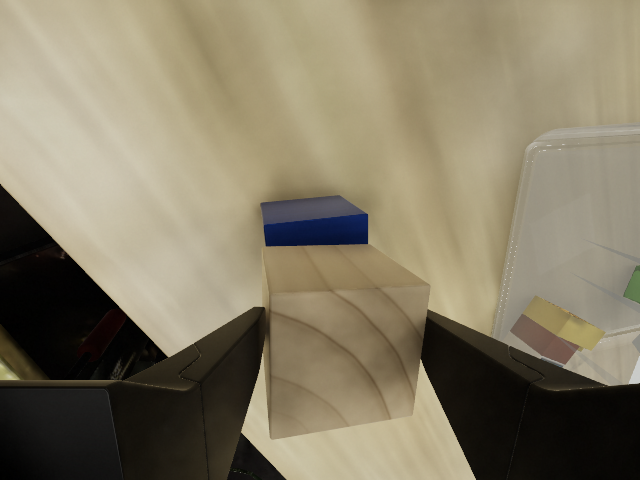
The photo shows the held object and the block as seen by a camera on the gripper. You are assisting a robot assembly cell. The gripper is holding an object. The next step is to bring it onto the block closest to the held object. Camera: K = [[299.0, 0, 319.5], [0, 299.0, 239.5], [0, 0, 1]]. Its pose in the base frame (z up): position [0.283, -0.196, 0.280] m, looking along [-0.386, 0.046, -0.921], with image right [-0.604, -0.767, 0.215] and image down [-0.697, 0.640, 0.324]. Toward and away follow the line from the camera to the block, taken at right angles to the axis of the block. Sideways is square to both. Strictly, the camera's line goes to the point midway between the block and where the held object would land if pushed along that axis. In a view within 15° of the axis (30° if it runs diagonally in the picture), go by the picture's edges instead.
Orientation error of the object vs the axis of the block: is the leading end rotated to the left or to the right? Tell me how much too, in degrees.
left, 2°
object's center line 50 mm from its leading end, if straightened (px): (347, 372)
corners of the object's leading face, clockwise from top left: (261, 246), (370, 243), (362, 338), (262, 348)
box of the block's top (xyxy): [262, 213, 369, 320]

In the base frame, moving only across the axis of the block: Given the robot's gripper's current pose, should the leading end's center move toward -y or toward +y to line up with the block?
-y

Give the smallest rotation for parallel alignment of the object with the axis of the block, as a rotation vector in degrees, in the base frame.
[-3, -3, 0]

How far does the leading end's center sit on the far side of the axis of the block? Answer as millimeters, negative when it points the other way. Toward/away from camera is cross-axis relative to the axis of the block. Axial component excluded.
7.3

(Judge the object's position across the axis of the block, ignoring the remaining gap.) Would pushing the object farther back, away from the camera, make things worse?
Yes

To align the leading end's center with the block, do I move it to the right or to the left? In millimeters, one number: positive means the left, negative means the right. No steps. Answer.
-7.6

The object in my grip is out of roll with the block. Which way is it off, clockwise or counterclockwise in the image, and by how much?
Clockwise, by 6°.

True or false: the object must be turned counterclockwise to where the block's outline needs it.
True
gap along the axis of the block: 10.5 mm
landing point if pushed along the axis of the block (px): (312, 286)

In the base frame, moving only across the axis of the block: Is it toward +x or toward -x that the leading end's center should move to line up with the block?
+x

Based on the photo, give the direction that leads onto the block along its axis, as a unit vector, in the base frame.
[0.00, 0.00, -1.00]
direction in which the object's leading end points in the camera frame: [-0.23, -0.25, 0.94]

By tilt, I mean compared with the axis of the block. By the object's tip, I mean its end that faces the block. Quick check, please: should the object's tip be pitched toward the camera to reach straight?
Yes

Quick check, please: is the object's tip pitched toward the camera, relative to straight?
No

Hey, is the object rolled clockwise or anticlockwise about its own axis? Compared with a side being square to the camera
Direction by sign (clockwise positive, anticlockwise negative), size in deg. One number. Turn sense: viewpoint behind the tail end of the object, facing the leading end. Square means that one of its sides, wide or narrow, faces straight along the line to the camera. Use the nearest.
27
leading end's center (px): (316, 296)
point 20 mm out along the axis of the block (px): (330, 287)
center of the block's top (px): (320, 268)
